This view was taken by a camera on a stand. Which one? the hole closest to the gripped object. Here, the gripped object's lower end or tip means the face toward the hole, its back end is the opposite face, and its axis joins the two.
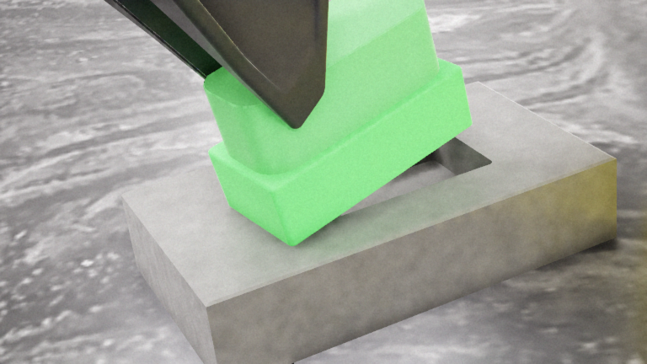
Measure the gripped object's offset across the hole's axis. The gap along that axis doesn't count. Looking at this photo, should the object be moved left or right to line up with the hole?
It should be moved right.
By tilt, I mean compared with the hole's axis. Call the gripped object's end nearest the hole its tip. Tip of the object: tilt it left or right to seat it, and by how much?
Left by 8°
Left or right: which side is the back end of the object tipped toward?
Left
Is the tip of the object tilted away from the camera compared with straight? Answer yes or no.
yes
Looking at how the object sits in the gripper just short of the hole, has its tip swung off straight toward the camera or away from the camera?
Its tip has swung 7° away from the camera.
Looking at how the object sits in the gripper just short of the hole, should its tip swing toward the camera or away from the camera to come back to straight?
Its tip should swing 7° toward the camera.
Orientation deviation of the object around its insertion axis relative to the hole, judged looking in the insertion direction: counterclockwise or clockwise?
counterclockwise
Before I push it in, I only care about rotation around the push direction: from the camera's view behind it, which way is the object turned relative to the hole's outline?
Counterclockwise
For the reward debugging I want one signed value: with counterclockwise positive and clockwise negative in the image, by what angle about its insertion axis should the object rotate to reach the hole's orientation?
-10°
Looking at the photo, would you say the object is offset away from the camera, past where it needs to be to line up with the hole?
No
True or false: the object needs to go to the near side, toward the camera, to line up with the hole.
False
